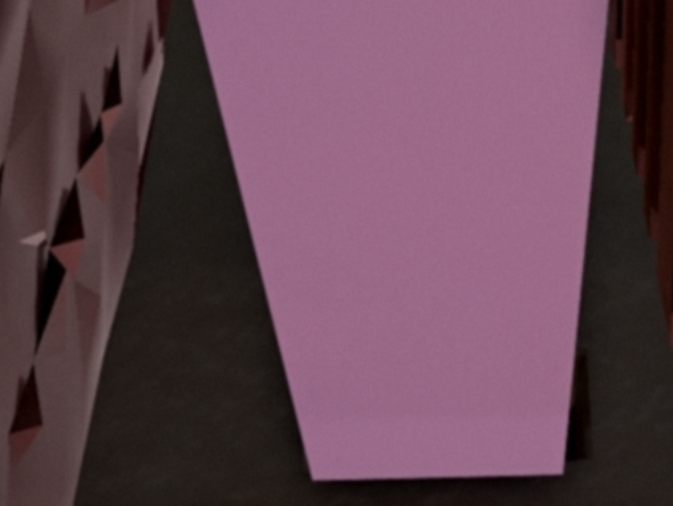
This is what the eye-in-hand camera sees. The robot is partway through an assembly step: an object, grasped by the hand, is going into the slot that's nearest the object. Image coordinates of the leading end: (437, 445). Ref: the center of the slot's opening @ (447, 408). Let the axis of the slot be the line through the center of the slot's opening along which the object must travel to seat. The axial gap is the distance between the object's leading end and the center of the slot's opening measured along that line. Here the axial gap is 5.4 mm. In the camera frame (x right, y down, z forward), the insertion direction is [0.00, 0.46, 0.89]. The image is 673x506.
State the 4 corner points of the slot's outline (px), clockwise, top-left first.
(304, 359), (586, 348), (593, 459), (304, 470)
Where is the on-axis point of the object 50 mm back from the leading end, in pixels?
(416, 163)
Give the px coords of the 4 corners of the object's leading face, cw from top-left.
(314, 417), (559, 411), (562, 474), (312, 480)
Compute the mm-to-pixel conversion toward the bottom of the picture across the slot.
12.3
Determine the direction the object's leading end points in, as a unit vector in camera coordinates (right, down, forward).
[0.01, 0.57, 0.82]
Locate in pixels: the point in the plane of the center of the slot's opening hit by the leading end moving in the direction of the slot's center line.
(438, 458)
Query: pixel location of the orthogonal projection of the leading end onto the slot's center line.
(446, 394)
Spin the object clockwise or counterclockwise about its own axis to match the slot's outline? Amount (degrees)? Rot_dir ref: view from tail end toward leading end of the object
counterclockwise, 1°
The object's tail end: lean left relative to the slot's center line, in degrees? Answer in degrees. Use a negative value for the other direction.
1
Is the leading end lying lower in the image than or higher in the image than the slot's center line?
lower
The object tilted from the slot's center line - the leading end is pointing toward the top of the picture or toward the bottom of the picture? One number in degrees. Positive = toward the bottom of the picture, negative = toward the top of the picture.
7
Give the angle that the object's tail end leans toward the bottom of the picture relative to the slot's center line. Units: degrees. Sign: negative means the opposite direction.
-7
